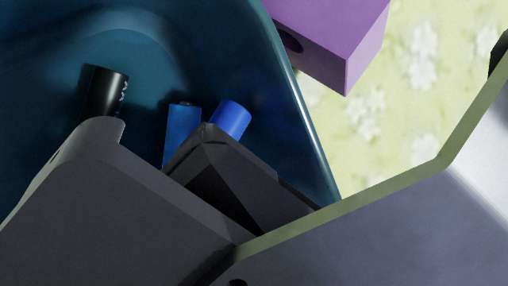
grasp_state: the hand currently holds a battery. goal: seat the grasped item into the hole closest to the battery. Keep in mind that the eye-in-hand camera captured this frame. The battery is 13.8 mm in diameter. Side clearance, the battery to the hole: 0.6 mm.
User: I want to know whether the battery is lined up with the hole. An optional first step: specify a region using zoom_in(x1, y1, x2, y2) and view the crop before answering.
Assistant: zoom_in(180, 0, 330, 150)
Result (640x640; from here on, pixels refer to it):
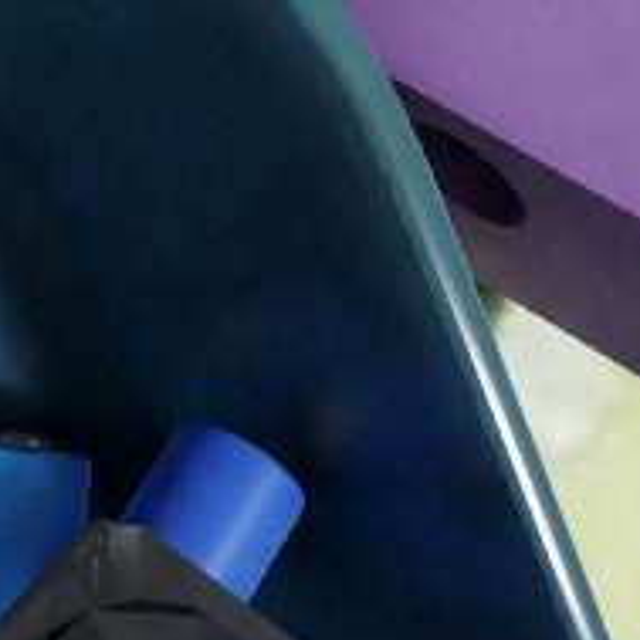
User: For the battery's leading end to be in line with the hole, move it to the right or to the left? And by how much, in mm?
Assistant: 0.2 mm right
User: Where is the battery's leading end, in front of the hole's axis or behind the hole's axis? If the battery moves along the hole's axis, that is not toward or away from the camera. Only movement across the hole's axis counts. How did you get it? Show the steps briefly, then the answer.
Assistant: Leading end at x=249, y=453, hole at x=461, y=175
Gap along the axis ≈ 33.0 mm
Pushed straight in, it lands at x=454, y=179
Its miss has a component of 7.5 px away from the viewer
Scale that way ≈ 3.54 px/mm
Offset = 7.5 / 3.54 = 2.1 mm
Final answer: behind
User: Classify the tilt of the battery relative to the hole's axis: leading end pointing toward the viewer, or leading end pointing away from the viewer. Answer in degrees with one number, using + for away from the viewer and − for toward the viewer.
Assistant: 11
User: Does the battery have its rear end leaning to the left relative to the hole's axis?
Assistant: no
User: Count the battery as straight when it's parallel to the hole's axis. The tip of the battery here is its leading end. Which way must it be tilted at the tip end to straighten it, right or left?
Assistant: right
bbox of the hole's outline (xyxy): [396, 121, 526, 227]
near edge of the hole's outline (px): x=477, y=152
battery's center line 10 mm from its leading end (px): x=196, y=540
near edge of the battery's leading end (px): x=263, y=433
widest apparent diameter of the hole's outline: 159 px
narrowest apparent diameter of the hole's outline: 54 px
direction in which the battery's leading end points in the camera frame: [0.48, -0.82, 0.30]
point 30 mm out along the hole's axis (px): x=273, y=426
